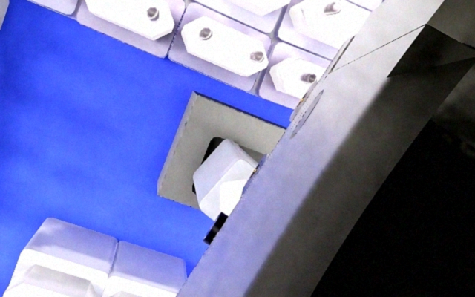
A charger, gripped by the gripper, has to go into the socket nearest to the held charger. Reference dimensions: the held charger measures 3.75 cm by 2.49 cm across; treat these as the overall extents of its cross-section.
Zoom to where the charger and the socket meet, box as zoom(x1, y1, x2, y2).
zoom(120, 110, 300, 290)
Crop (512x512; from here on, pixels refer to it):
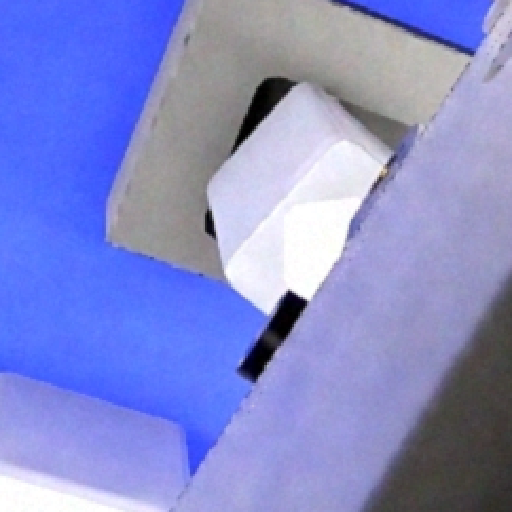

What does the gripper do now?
Roll the charger 20 deg counterclockwise, as seen from its tail end. Shift the charger 2.0 mm right. Then guide it straight in.

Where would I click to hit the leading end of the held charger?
(338, 205)

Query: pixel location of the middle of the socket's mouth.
(348, 196)

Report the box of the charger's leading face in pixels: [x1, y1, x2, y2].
[199, 73, 472, 331]

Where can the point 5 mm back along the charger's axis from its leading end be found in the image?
(343, 214)

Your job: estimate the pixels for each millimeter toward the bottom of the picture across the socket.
6.0

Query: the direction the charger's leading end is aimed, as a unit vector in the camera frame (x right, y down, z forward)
[-0.15, -0.20, 0.97]

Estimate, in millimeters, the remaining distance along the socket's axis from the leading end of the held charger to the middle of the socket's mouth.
1.9 mm

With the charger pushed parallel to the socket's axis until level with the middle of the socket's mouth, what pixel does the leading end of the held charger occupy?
(336, 202)
